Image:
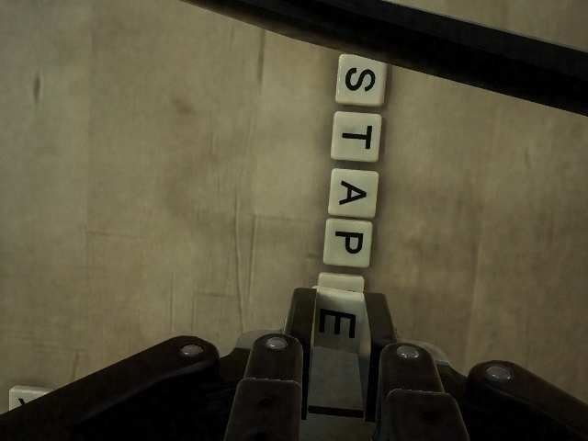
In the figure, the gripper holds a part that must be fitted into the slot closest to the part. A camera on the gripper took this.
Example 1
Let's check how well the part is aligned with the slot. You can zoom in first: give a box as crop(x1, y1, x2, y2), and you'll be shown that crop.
crop(230, 261, 410, 441)
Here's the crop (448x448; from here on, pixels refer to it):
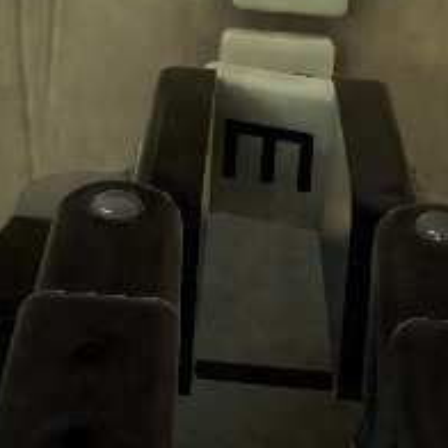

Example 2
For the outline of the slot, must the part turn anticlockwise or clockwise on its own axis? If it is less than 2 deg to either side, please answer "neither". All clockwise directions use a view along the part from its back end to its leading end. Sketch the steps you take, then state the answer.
Across its leading end, its midline runs from [192, 200] to [337, 229]
Matched to the slot, that would run from [189, 209] to [338, 219]
So it's rolled about 13° clockwise
Final answer: Anticlockwise

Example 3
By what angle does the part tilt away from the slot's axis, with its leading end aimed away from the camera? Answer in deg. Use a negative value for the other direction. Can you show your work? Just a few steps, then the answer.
If it were straight, the part would be seen about 69° from end-on
It's seen about 60° from end-on
Its back end leans 69 - 60 = 9° nearer to the camera, so its leading end points further from the camera
Final answer: 9

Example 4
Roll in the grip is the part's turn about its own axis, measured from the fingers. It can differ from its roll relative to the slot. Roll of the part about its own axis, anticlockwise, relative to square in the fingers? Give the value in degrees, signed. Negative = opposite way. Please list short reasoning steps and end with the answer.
Across its leading end, its midline runs from [192, 200] to [337, 229]
Square in the fingers, that would run from [189, 208] to [338, 220]
So it's rolled about 12° clockwise
Final answer: -12

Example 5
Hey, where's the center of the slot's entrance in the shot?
[271, 375]

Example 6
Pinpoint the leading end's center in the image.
[264, 214]

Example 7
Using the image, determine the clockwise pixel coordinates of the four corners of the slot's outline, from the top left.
[195, 359], [345, 373], [349, 393], [194, 378]

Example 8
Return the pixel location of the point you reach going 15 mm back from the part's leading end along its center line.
[272, 106]

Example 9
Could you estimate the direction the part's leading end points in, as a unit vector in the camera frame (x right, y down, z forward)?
[-0.05, 0.96, 0.29]

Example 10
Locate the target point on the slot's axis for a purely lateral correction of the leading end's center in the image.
[285, 216]
